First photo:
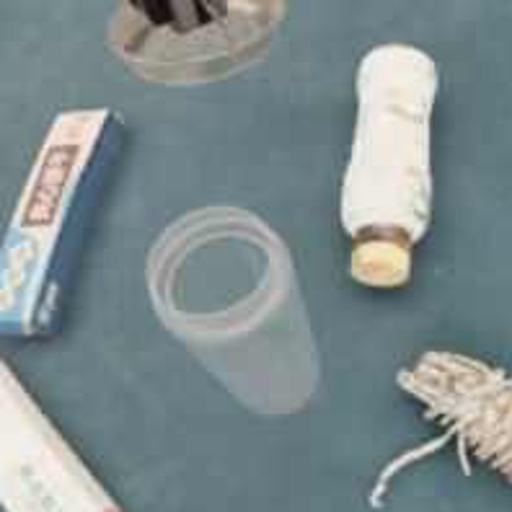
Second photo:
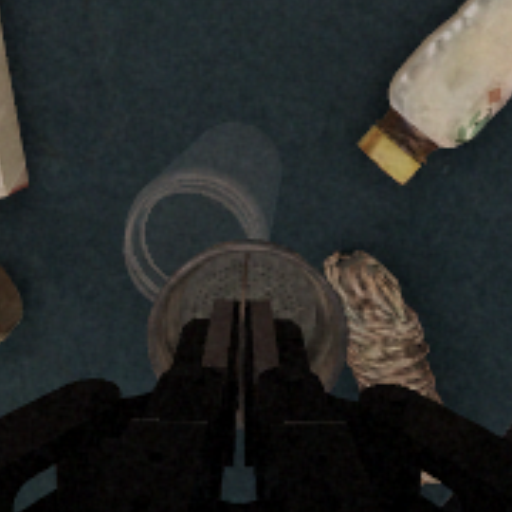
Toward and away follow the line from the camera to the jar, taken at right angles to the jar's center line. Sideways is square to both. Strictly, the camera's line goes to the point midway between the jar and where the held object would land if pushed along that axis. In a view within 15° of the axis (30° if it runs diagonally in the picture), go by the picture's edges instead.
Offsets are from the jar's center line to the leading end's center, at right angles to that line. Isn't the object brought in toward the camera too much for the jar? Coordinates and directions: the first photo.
No
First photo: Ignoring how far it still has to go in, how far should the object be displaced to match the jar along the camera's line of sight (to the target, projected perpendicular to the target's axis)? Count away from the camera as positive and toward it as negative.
-23 mm
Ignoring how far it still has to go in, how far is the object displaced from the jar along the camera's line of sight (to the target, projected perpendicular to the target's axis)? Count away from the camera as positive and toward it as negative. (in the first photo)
+23 mm
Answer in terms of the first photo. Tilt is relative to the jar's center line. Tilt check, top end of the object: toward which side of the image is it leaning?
Right
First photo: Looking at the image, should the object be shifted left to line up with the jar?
Yes
